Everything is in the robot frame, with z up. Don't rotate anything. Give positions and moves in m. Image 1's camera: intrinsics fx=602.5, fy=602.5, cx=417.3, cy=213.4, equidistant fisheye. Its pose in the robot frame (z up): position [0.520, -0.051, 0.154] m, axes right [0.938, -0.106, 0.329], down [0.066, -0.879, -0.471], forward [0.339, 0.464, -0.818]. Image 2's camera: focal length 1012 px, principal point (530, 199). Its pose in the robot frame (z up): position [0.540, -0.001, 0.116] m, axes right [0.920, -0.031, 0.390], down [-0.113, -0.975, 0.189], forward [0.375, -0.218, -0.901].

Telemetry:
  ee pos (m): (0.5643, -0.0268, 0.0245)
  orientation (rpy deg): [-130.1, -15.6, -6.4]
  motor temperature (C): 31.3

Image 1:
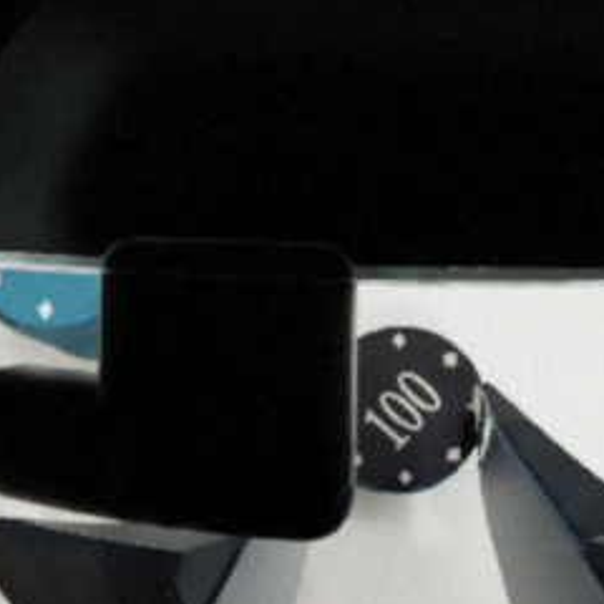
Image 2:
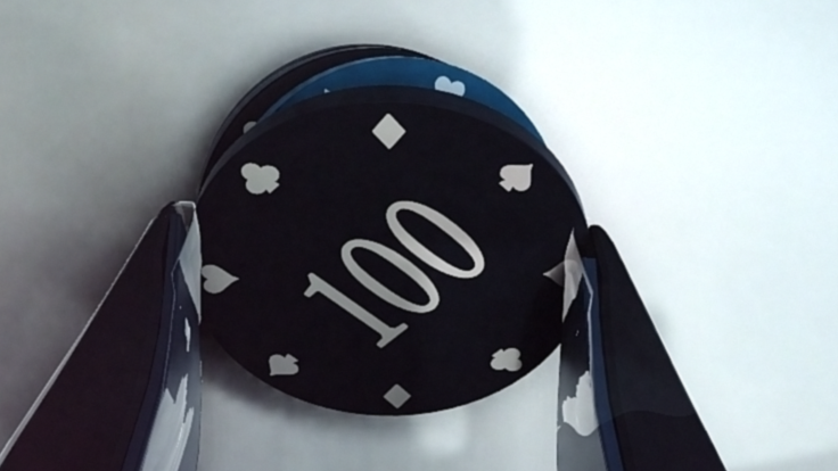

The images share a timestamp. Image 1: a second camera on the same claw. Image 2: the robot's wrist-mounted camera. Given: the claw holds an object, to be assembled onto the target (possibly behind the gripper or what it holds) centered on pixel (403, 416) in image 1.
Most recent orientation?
[-130.1, -15.6, -6.4]
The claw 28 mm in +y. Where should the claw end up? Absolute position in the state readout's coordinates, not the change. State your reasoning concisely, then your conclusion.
Now at (0.5643, -0.0268, 0.0245)
Move by (0.0000, 0.0280, 0.0000)
x: 0.5643 + 0.0000 = 0.5643
y: -0.0268 + 0.0280 = 0.0012
z: 0.0245 + 0.0000 = 0.0245
Answer: (0.5643, 0.0012, 0.0245)
